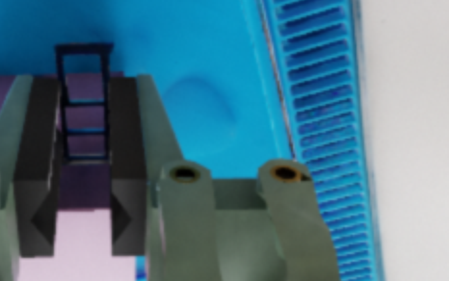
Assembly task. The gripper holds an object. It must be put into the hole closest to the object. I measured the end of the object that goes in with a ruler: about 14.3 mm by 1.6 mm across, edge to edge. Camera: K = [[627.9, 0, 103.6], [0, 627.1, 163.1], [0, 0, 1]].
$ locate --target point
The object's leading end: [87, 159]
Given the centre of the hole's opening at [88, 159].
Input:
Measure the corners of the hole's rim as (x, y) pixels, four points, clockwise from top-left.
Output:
[59, 155], [116, 153], [116, 162], [59, 164]

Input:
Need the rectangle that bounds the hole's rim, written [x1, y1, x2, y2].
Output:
[59, 153, 116, 164]

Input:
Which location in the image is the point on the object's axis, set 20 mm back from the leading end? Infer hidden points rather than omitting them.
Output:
[83, 101]

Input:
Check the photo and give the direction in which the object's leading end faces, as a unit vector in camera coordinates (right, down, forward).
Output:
[0.04, 0.80, 0.59]

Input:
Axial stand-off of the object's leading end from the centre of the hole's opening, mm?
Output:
1.8 mm

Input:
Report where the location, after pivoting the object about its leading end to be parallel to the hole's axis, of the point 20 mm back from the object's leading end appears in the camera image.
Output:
[84, 105]

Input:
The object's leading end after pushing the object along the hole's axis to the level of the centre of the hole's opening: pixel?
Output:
[87, 164]

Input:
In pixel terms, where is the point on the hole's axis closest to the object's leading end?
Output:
[87, 154]

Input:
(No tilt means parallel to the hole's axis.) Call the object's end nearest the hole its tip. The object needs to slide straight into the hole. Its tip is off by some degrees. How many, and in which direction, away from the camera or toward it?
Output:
5 degrees, toward the camera.

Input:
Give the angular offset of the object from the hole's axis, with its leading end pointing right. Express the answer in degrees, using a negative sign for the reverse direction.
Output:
0

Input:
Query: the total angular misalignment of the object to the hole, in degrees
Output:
5 degrees
